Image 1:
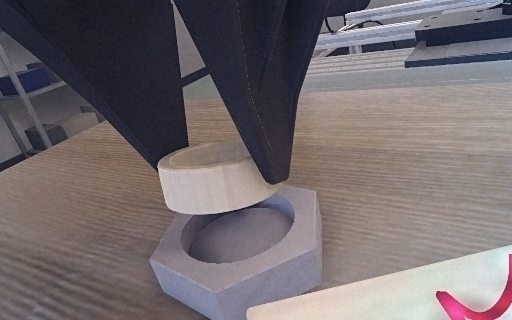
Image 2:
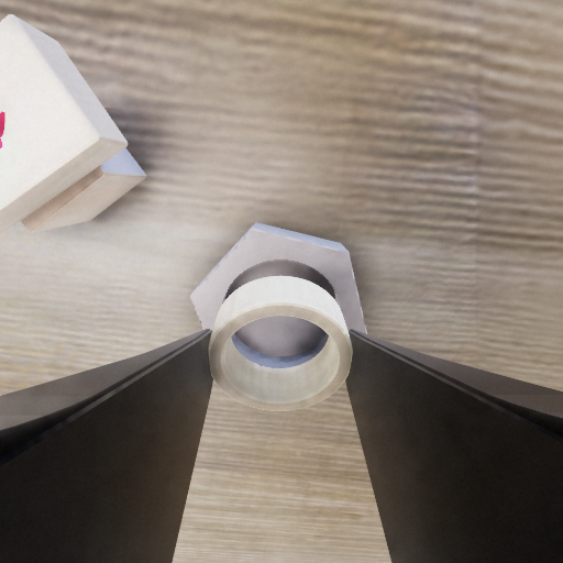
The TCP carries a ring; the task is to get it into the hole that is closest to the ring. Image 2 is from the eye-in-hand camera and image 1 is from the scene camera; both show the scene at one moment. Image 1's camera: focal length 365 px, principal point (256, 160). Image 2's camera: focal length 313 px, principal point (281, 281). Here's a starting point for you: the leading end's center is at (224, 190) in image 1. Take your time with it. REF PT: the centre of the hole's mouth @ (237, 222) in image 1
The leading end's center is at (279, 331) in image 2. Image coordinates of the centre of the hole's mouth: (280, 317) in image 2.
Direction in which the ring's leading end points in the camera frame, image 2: [-0.01, -0.49, 0.87]

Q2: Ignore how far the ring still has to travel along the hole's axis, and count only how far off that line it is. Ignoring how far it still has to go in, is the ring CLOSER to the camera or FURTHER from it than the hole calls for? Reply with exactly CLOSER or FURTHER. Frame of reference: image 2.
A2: CLOSER

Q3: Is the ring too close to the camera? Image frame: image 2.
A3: Yes.
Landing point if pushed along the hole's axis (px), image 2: (279, 311)
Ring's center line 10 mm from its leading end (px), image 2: (280, 352)
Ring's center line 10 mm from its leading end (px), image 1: (219, 164)
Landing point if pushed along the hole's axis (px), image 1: (235, 226)

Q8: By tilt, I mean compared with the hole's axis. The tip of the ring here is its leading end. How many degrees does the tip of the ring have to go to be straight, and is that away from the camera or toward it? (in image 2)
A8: 11°, away from the camera
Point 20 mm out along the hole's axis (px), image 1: (223, 178)
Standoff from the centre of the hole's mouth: 16.4 mm

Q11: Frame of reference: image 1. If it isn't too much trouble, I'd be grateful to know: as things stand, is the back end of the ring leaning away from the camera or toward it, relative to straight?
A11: Away

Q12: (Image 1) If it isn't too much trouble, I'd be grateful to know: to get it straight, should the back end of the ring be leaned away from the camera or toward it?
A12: Toward
